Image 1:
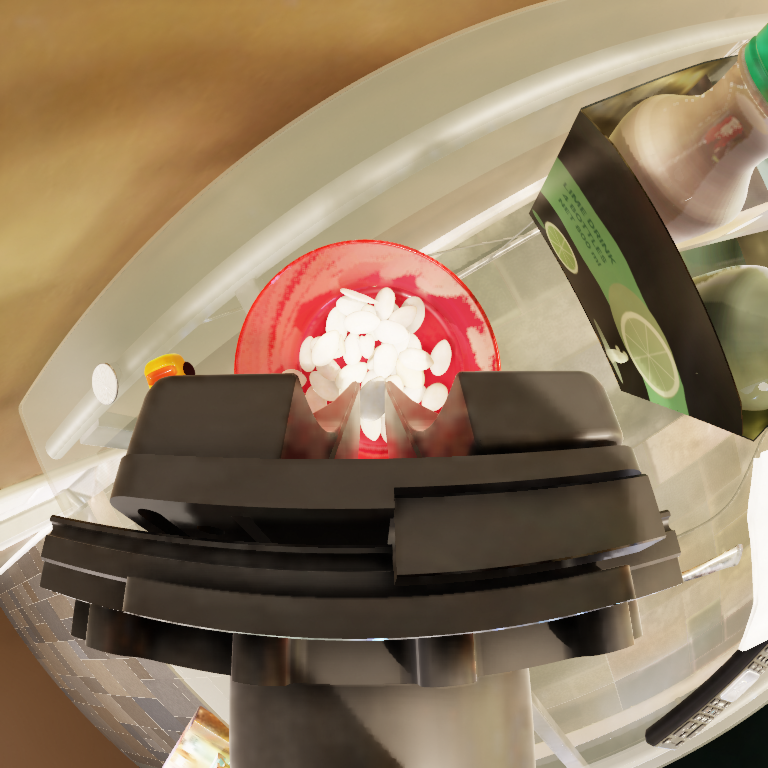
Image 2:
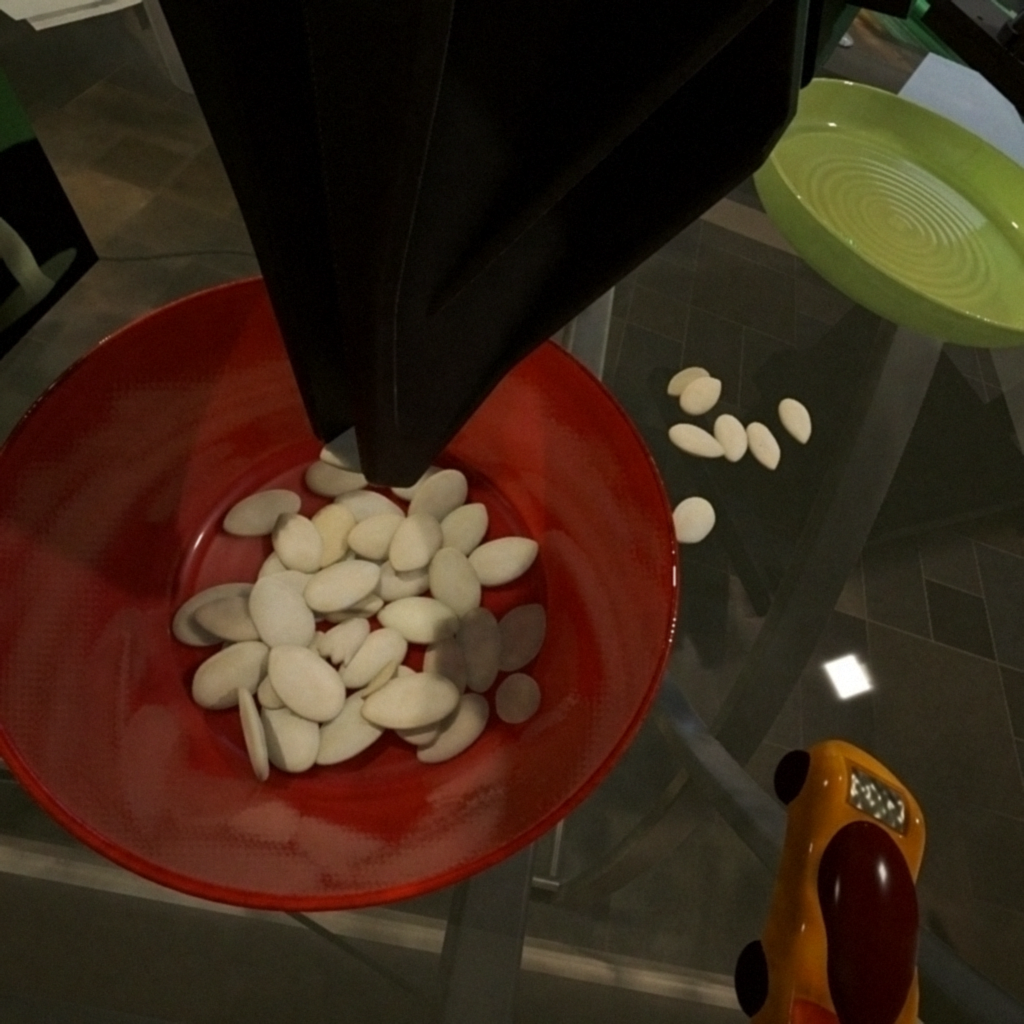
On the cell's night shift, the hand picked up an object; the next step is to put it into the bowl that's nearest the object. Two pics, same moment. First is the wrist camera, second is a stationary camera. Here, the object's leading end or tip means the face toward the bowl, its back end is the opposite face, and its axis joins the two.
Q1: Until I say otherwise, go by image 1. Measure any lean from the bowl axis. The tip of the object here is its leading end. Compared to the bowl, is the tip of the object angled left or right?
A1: Left.

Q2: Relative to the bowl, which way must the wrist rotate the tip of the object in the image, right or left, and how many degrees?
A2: Right, 4 degrees

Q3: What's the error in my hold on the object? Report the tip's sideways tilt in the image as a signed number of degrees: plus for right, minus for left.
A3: -4°

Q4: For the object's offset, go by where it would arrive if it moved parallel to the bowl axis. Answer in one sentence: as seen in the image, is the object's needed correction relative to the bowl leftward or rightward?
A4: Its needed correction is leftward.

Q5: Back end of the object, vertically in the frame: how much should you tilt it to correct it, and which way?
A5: 2°, up

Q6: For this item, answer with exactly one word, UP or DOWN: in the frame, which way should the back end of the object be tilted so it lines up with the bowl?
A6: UP

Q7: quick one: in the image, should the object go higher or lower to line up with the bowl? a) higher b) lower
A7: a
